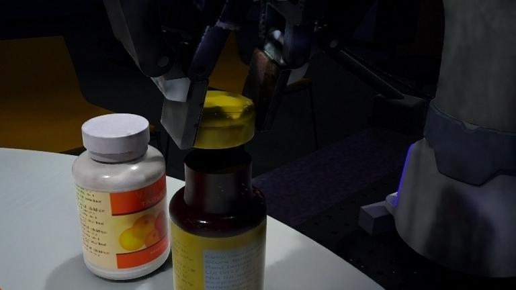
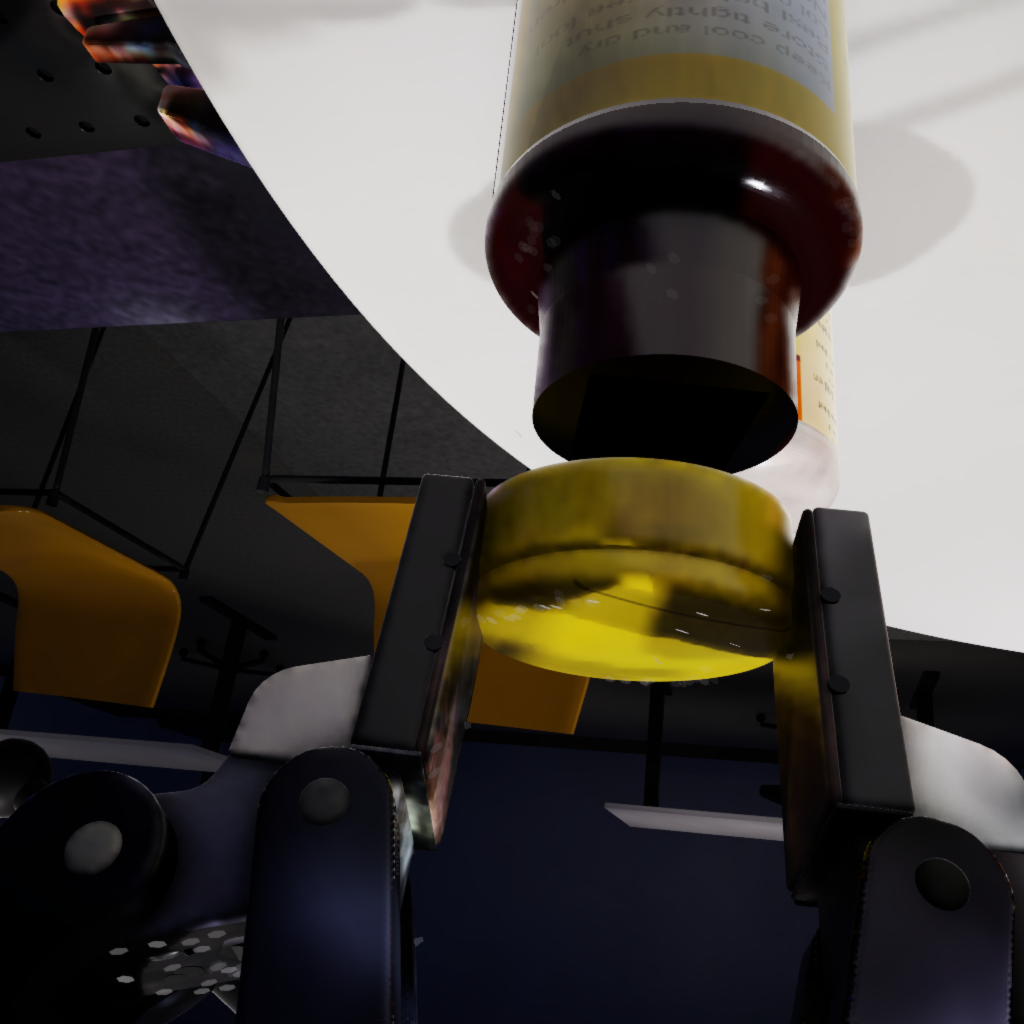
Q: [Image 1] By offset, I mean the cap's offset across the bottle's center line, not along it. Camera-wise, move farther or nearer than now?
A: Nearer

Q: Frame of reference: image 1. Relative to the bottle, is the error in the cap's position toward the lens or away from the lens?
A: Away from the lens

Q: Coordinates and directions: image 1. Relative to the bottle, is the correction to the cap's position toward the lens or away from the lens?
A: Toward the lens

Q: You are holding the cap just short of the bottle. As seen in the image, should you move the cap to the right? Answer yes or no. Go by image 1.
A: Yes

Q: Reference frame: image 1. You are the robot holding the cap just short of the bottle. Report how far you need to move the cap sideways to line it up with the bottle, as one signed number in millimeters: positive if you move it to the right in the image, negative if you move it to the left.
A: +2.0 mm
